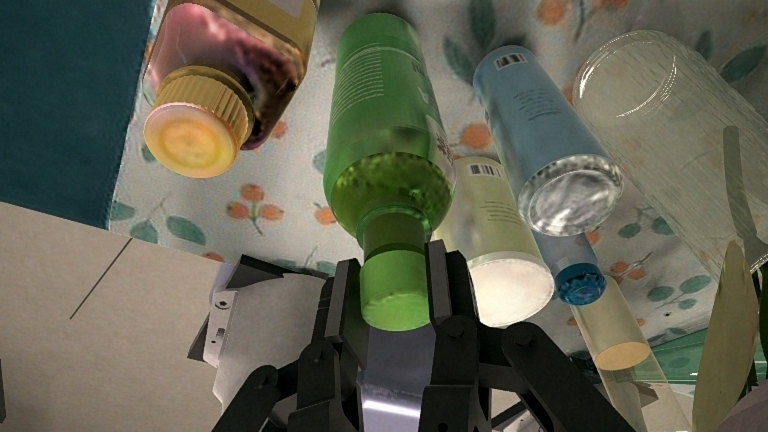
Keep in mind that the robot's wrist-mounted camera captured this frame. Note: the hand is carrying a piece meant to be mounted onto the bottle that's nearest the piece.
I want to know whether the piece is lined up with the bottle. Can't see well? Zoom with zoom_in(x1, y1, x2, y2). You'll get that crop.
zoom_in(320, 180, 460, 320)
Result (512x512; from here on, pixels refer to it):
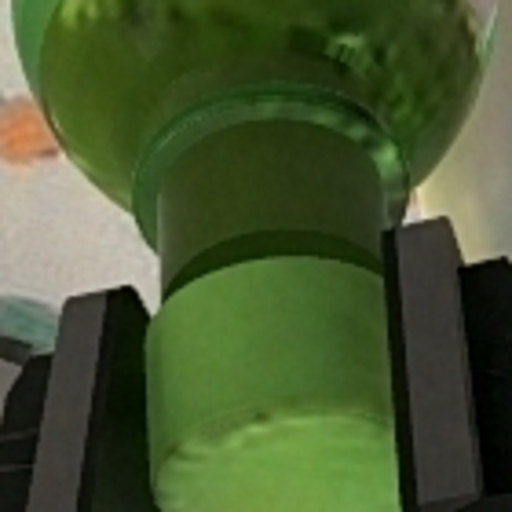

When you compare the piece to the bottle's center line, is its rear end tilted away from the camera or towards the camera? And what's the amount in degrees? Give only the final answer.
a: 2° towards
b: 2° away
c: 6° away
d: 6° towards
c

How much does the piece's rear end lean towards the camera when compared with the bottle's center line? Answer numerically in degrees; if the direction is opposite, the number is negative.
-6

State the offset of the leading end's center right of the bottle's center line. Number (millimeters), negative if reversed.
0.0

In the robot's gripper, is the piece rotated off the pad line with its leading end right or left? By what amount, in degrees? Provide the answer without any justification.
left, 2°
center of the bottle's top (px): [280, 313]
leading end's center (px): [282, 338]
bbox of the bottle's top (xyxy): [161, 229, 400, 389]
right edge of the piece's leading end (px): [419, 327]
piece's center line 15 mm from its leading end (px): [293, 462]
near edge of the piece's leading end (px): [275, 255]
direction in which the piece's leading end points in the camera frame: [-0.05, -0.75, 0.66]
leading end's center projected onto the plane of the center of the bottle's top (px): [280, 313]
